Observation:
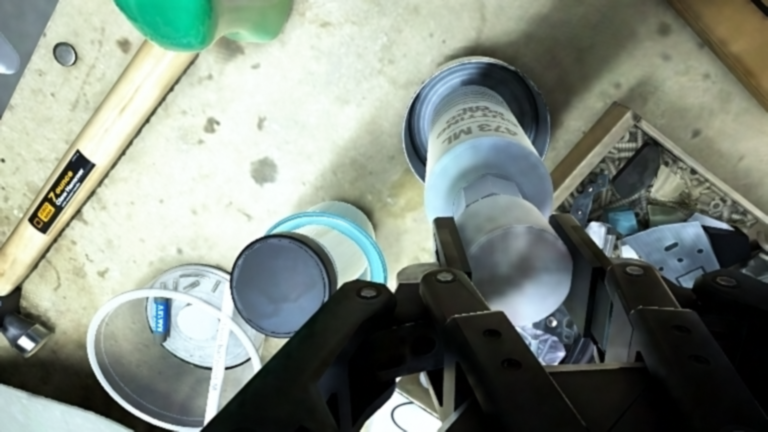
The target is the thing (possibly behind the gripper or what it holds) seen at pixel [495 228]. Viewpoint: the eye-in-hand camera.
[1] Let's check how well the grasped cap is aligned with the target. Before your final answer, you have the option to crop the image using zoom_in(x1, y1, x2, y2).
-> zoom_in(410, 120, 580, 290)
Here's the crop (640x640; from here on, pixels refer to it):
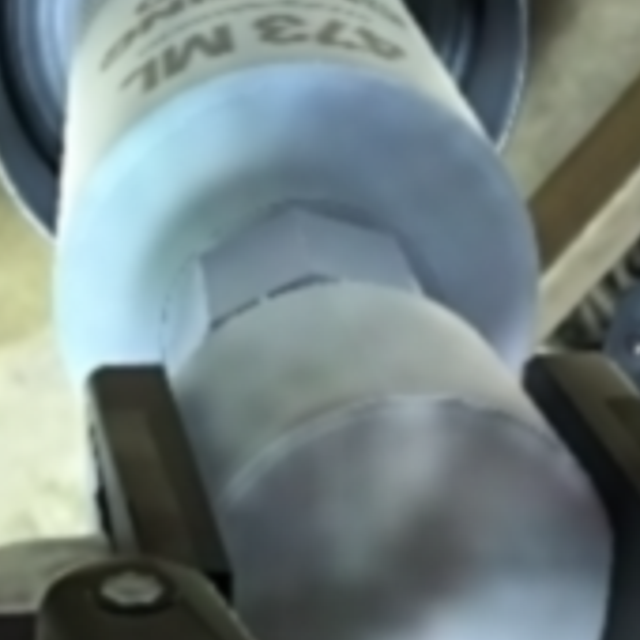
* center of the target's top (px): x=320, y=409
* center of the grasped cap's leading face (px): x=332, y=457
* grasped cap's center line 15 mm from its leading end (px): x=370, y=536
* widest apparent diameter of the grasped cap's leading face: 380 px
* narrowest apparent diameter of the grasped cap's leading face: 335 px
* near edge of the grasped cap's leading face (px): x=292, y=288
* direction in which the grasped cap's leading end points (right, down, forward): [0.00, -0.37, 0.93]
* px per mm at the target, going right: 10.9
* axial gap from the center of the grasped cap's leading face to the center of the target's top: 15.1 mm
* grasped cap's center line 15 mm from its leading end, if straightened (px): x=351, y=537
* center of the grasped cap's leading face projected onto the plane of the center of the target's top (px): x=316, y=390
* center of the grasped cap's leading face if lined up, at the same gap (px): x=336, y=478

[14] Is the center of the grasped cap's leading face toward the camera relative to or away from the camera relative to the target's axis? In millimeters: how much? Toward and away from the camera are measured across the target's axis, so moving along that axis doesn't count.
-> toward, 2.0 mm

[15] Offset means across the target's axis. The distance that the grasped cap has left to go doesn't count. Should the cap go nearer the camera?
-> No

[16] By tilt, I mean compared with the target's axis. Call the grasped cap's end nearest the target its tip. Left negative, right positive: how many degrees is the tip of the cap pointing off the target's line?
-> -6°

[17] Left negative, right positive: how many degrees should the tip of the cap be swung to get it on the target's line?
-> 6°
